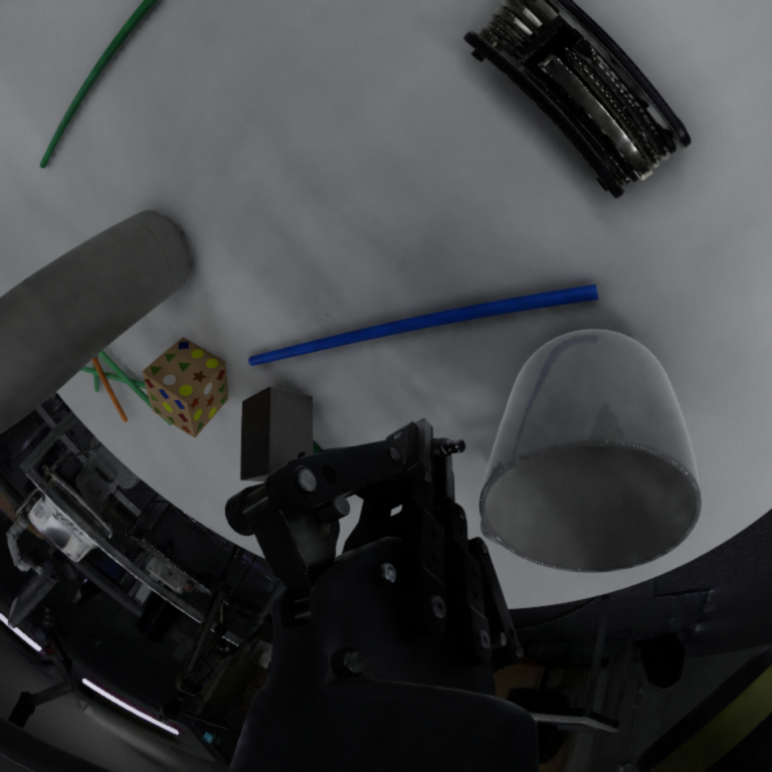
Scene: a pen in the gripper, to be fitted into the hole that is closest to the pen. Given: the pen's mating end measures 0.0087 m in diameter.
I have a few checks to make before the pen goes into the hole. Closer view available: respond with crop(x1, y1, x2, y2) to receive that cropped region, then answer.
crop(260, 400, 370, 510)
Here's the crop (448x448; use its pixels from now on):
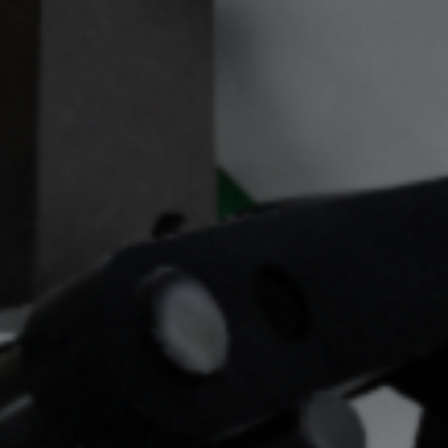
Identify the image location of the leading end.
[227, 225]
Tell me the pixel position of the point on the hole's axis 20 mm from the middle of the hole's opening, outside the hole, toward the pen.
[242, 222]
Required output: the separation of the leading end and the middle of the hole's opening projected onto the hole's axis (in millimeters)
18.3
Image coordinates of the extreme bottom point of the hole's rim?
[181, 265]
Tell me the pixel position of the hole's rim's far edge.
[196, 233]
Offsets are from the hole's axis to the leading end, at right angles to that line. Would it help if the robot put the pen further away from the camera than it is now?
Yes
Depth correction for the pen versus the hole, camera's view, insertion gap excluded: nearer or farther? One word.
farther
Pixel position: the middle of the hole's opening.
[174, 239]
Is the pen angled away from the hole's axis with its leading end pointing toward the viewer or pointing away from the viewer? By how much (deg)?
Can't tell exactly from this view: somewhere between 11.0° toward and 23.0° away. I'd look again from closer, or from another side.
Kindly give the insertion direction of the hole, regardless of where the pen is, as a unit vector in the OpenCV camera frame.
[-0.73, 0.27, 0.63]
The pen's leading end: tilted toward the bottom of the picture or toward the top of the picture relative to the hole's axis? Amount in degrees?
Hard to tell from this view: probably between 14.0° up and 20.0° down. A closer look or another angle would help.
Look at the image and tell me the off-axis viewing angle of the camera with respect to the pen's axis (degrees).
26.3
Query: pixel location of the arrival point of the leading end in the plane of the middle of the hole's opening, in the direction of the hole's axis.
[165, 240]
